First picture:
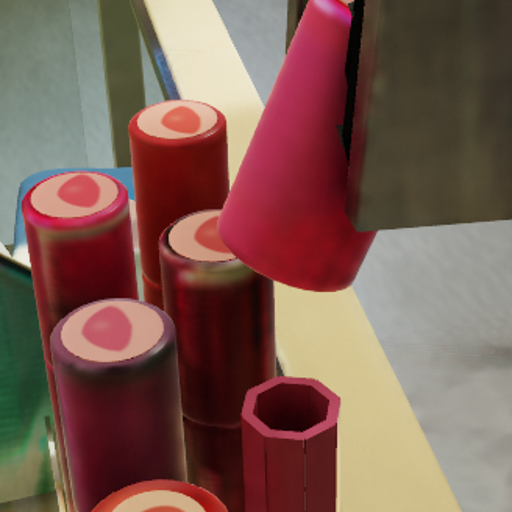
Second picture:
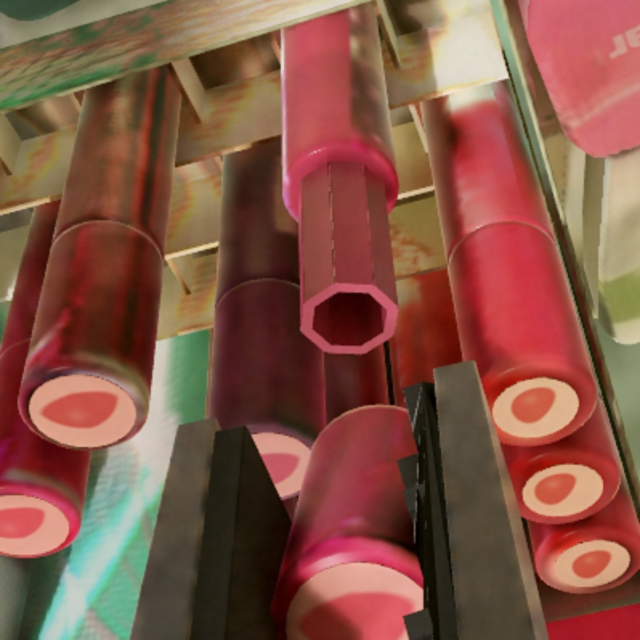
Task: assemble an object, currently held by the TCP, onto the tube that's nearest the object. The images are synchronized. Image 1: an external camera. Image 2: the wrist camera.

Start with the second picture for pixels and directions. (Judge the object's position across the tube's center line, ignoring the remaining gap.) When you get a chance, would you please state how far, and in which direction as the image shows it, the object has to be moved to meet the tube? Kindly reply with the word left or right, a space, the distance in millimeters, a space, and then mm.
left 3 mm
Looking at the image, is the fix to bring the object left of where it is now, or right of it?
The fix is to bring it left.
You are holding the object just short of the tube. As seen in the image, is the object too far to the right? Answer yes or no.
Yes
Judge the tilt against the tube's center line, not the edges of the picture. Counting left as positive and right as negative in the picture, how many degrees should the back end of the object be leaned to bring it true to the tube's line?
-6°
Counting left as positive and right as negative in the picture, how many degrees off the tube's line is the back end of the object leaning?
6°
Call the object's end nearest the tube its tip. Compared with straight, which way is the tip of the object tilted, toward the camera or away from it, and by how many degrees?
Away from the camera, 23°
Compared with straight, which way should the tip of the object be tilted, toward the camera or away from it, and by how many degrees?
Toward the camera, 23°
